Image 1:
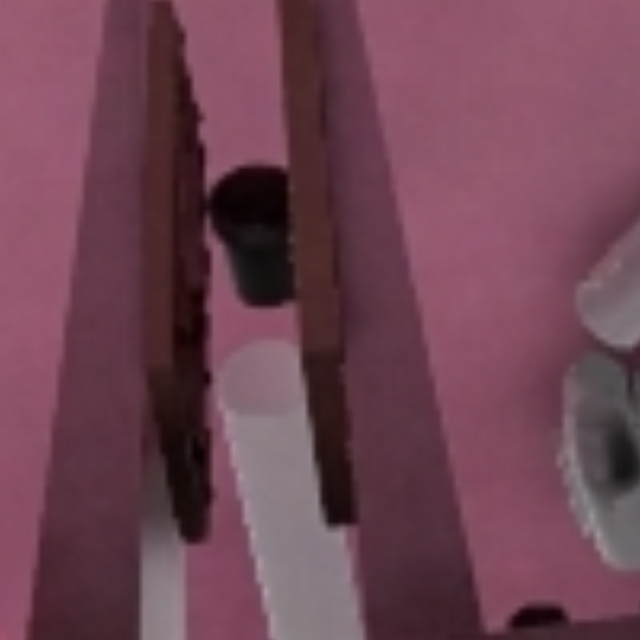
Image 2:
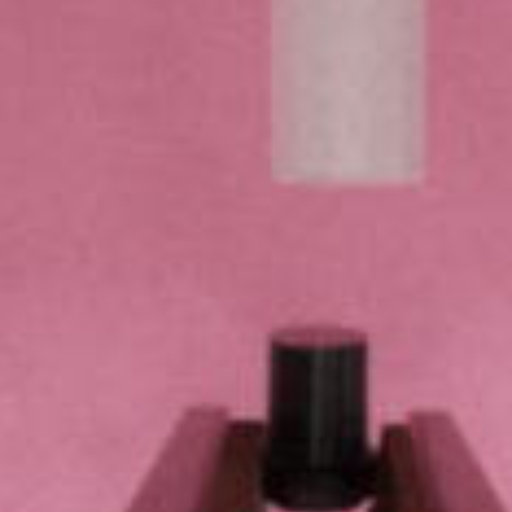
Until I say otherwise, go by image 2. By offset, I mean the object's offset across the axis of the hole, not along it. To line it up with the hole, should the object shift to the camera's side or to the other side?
the camera's side

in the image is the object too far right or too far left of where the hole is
too far left

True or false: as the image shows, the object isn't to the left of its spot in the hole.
False

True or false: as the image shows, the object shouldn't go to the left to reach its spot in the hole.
True
